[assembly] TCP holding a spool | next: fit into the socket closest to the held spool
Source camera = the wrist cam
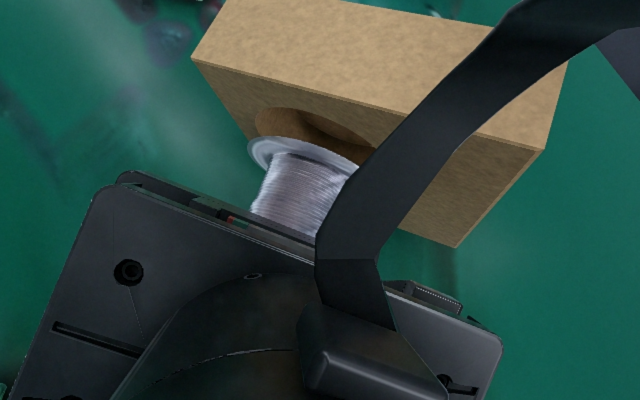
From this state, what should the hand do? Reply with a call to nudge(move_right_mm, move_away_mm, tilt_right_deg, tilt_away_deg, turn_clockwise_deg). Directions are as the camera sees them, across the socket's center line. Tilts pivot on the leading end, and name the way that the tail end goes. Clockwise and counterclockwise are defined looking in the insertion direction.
nudge(0.1, -10.5, -3, 2, 0)
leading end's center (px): (312, 172)
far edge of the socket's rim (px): (311, 173)
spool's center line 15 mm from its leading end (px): (301, 199)
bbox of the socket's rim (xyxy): [255, 107, 391, 188]
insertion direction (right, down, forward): [0.40, -0.88, 0.26]
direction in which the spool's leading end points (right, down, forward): [0.34, -0.90, 0.28]
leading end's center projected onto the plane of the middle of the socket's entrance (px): (317, 160)
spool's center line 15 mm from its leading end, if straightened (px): (299, 199)
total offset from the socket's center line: 10.5 mm
